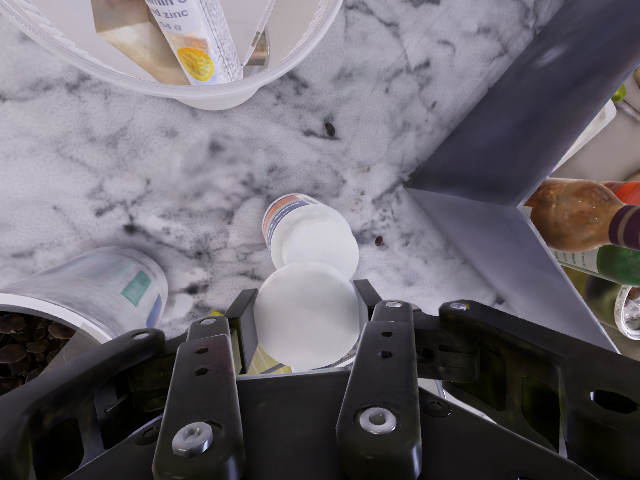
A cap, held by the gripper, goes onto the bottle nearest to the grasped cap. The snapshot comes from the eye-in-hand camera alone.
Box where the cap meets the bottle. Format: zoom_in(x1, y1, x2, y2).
zoom_in(220, 150, 440, 370)
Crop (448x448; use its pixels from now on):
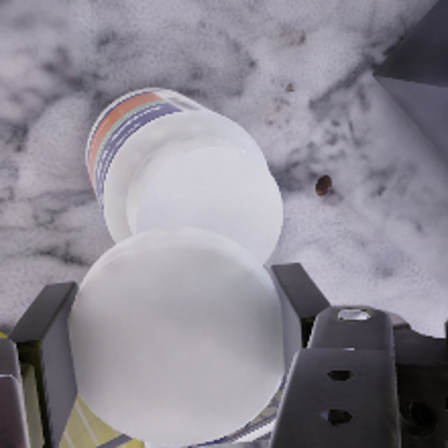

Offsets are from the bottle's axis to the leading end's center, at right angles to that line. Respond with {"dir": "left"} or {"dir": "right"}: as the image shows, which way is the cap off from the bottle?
{"dir": "left"}

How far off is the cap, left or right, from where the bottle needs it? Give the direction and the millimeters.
15.7 mm left

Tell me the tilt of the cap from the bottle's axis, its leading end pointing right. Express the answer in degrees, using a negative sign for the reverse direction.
13

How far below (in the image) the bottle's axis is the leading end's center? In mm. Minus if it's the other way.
13.5
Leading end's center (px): [178, 325]
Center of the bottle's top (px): [211, 222]
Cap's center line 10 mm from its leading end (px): [177, 348]
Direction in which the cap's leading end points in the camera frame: [-0.02, -0.25, 0.97]
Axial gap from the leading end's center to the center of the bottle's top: 29.4 mm
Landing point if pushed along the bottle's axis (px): [154, 275]
